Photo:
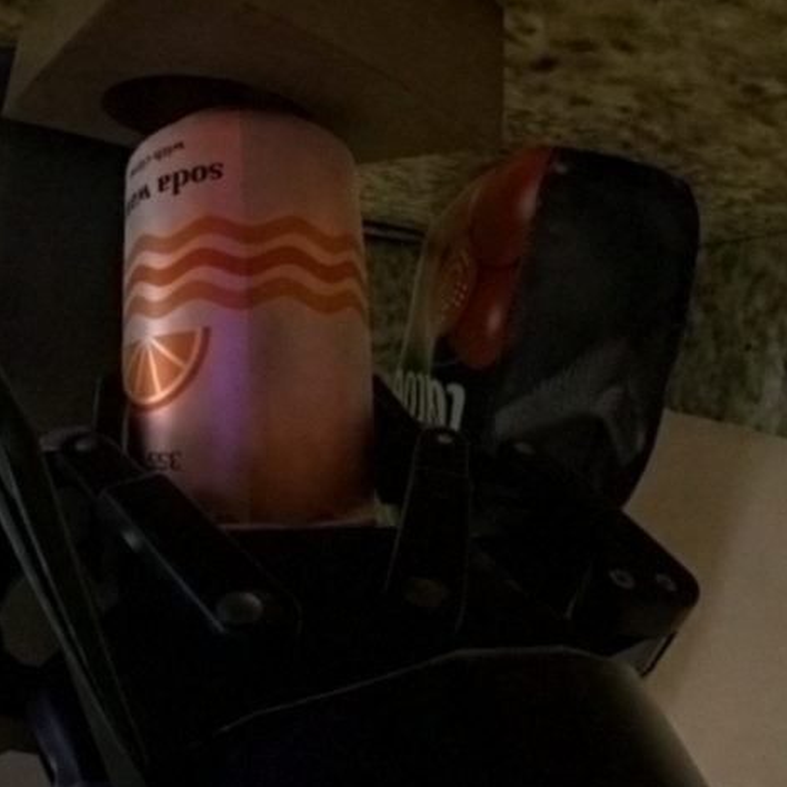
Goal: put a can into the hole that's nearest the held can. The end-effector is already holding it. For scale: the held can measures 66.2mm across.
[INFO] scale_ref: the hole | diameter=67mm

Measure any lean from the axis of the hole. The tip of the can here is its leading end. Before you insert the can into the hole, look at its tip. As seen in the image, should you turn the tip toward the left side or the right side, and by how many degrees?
The right side, 9 degrees
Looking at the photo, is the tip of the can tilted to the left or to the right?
To the left.
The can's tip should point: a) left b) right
b
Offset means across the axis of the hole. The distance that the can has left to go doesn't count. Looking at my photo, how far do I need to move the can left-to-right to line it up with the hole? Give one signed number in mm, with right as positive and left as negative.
-9.5 mm
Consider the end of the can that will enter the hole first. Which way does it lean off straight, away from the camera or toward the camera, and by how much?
Away from the camera, 13°
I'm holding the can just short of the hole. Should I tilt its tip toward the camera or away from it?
Toward the camera.
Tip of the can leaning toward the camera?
No
